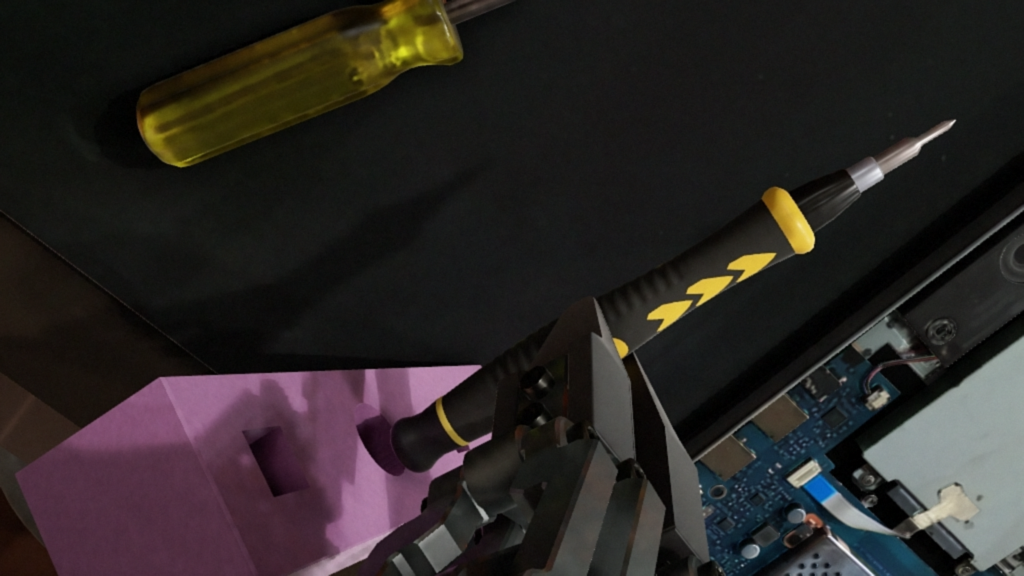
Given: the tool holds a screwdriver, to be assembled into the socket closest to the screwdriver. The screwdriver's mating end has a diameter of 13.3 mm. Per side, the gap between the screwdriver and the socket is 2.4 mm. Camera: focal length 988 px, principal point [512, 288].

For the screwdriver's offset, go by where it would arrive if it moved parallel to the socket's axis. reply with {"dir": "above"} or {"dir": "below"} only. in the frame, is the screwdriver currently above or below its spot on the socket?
{"dir": "below"}
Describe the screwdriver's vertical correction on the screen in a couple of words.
Move it up
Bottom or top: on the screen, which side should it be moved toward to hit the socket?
top
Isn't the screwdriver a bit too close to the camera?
No
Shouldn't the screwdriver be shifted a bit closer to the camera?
Yes
